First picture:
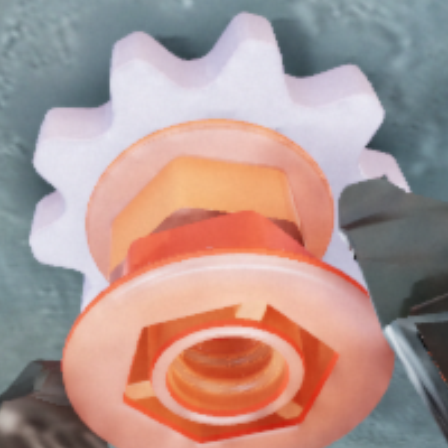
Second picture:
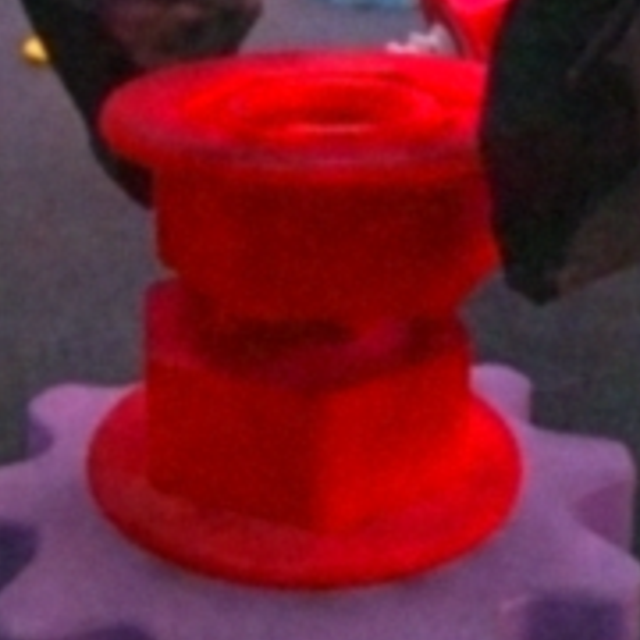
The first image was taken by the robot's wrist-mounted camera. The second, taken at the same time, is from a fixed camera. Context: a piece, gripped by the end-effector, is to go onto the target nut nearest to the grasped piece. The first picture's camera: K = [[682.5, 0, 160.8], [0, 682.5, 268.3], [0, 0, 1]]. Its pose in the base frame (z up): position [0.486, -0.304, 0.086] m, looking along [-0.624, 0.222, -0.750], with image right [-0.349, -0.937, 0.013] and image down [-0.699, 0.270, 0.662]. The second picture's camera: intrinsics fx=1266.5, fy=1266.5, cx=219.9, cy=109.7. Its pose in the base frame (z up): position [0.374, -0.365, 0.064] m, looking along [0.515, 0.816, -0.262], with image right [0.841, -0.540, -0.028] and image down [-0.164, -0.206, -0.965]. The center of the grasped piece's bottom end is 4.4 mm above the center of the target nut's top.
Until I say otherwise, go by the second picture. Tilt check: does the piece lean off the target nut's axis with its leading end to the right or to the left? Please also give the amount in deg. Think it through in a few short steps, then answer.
Leading end at [331, 255]
10 mm back along its center line: [331, 131]
If it were straight, that would be at [330, 132]
The difference has a component of 0.7 px to the right
At about 13.26 px/mm, that's 0.7 / 13.26 = 0.1 mm
Its rear end leans asin(0.1 / 10) = 1° that way, so its leading end points to the left
Answer: 1° left

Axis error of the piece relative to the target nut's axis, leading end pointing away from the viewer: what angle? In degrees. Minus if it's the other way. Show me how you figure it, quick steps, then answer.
Leading end at [331, 255]
10 mm back along its center line: [331, 131]
If it were straight, that would be at [330, 132]
The difference has a component of 0.3 px away from the viewer
At about 3.7 px/mm, that's 0.3 / 3.7 = 0.1 mm
Its rear end leans asin(0.1 / 10) = 1° that way, so its leading end points toward the viewer
Answer: -1
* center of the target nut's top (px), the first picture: [215, 288]
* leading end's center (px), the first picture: [219, 299]
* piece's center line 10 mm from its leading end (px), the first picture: [225, 363]
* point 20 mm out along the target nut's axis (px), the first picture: [229, 419]
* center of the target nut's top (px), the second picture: [302, 311]
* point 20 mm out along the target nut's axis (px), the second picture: [299, 62]
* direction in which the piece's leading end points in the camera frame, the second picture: [0.02, 0.97, 0.25]
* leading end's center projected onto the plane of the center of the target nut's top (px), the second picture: [331, 307]
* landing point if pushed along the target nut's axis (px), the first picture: [216, 274]

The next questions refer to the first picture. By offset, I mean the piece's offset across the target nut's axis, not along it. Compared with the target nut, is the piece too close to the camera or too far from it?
Too close
